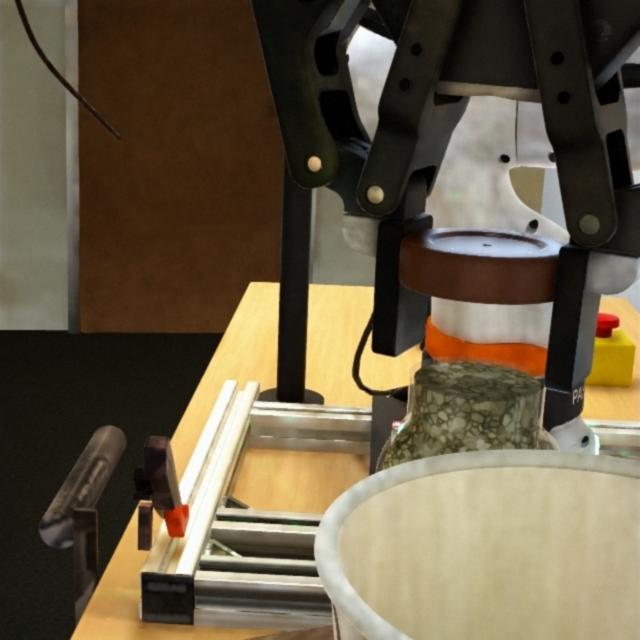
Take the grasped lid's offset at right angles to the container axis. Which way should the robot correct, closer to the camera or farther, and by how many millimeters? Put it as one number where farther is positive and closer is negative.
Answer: +2.2 mm
